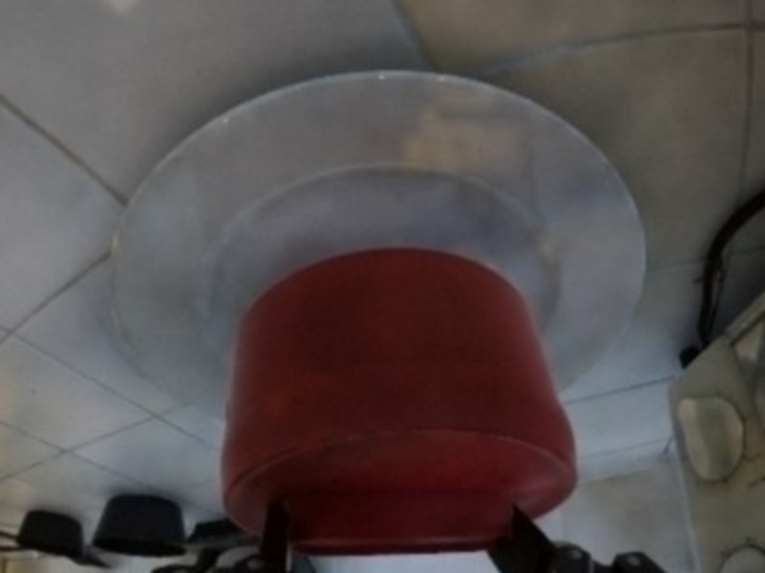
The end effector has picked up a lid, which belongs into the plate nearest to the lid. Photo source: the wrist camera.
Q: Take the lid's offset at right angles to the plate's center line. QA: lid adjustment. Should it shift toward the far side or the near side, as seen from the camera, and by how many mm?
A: Near side, 5.7 mm
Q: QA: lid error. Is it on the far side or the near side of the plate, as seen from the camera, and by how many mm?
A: Far side, 5.7 mm
